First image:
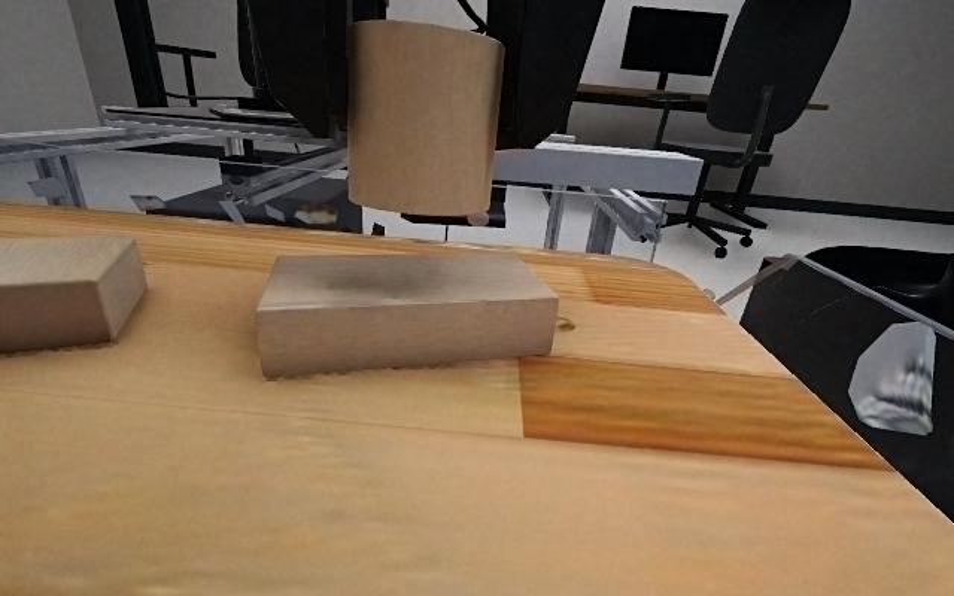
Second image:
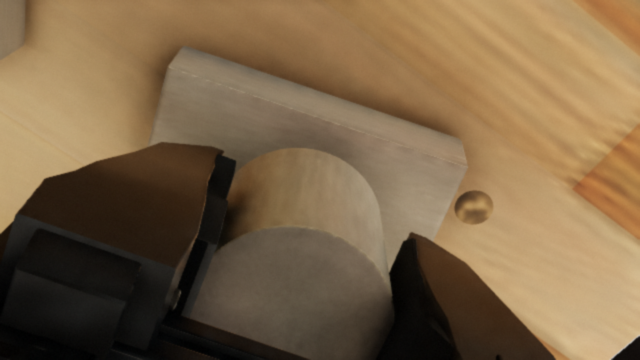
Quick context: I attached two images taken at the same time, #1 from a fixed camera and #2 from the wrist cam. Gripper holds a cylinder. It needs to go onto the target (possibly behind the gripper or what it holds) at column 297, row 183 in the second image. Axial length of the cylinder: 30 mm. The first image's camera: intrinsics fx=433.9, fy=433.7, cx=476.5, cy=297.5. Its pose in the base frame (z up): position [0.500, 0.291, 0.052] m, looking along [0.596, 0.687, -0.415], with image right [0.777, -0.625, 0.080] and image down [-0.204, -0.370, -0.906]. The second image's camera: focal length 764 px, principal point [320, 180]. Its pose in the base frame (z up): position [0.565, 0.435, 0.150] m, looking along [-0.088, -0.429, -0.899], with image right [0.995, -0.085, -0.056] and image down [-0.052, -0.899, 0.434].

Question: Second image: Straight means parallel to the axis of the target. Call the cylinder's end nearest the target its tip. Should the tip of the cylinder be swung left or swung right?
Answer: It should be swung right.
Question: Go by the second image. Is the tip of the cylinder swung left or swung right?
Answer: It's swung left.
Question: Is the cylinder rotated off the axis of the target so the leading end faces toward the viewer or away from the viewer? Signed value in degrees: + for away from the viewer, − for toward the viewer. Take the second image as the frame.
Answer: 3
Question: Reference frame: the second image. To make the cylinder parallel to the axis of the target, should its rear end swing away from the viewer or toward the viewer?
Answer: Away
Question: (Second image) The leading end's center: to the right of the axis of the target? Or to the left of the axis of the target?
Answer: Right
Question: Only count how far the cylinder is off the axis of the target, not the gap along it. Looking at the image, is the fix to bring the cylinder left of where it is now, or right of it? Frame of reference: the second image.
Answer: The fix is to bring it left.
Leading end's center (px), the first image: [420, 202]
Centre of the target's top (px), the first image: [412, 274]
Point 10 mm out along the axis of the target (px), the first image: [412, 232]
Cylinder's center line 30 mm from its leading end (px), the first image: [427, 41]
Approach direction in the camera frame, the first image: [-0.08, 0.91, 0.42]
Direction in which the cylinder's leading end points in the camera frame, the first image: [-0.09, 0.93, 0.35]
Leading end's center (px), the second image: [298, 224]
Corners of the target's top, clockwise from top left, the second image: [166, 65], [469, 167], [413, 287], [132, 197]
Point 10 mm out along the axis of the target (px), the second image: [292, 206]
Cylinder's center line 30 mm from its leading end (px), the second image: [290, 318]
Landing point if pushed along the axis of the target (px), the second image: [305, 184]
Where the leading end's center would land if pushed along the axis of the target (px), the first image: [418, 274]
